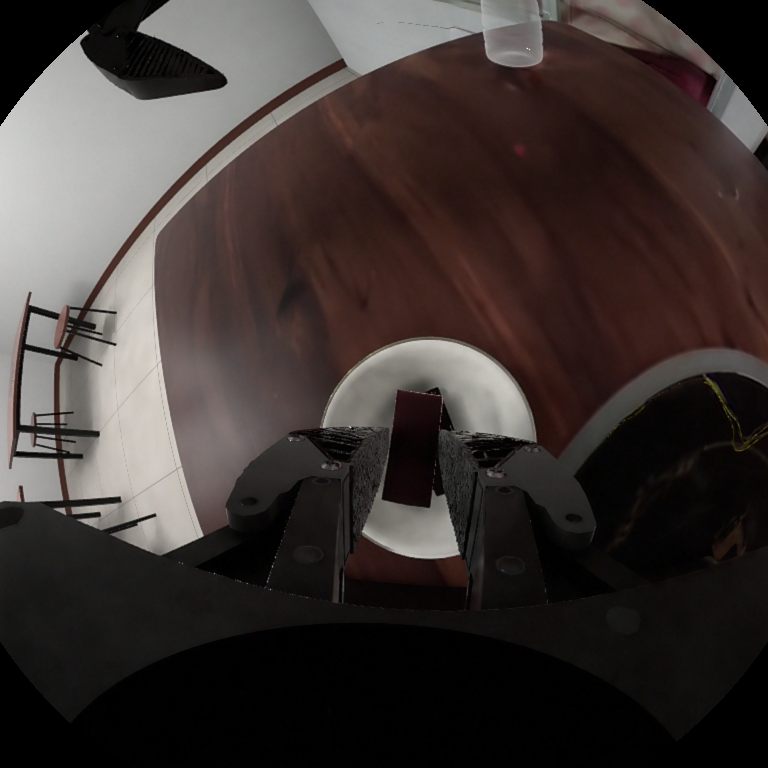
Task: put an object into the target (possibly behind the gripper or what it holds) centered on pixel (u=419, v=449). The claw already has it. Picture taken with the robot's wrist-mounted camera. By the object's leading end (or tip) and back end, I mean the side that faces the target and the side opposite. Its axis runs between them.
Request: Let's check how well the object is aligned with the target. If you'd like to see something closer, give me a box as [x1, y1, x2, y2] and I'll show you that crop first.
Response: [170, 180, 590, 600]
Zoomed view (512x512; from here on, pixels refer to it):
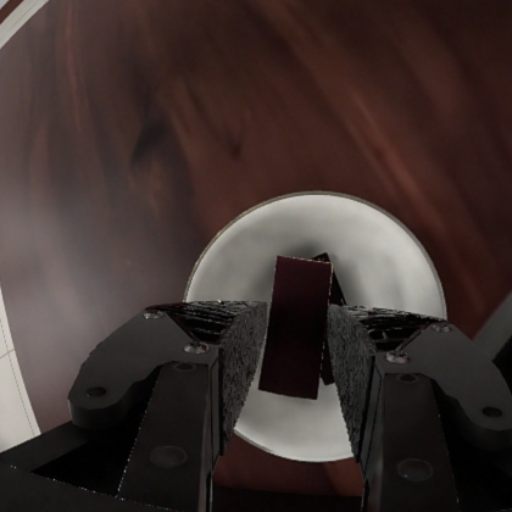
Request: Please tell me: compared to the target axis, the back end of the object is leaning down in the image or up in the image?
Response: Up
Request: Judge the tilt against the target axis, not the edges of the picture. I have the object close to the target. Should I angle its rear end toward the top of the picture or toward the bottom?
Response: Bottom
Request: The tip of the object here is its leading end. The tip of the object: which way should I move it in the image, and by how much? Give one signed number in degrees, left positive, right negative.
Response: -14°
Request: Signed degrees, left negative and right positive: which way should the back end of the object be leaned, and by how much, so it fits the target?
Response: -14°
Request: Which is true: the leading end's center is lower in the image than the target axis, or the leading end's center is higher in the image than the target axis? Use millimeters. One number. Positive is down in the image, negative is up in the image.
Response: -1.0
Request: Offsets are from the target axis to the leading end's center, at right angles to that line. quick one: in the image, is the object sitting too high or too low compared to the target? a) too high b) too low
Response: a
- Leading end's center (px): [296, 327]
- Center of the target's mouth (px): [304, 328]
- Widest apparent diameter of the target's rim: 249 px
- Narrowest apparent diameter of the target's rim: 243 px
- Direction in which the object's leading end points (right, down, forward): [0.08, 0.26, 0.96]
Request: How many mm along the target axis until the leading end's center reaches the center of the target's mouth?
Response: Hard to tell when looking along the axis: roughly 0 to 14 mm. A look from the side would settle it.
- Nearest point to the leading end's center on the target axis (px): [299, 329]
